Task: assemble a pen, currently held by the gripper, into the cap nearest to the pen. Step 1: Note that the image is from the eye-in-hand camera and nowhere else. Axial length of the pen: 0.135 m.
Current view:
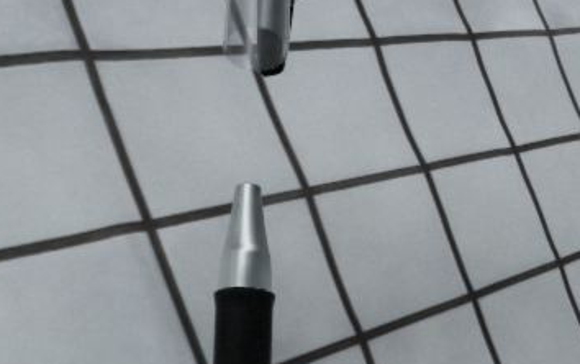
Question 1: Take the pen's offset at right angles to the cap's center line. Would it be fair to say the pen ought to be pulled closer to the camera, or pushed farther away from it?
pulled
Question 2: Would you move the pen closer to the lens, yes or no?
Yes
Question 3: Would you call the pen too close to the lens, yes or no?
No
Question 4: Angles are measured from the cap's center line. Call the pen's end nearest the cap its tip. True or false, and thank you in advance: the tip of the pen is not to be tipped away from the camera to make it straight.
False
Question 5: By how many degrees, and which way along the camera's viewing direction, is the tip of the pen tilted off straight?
15° toward the camera
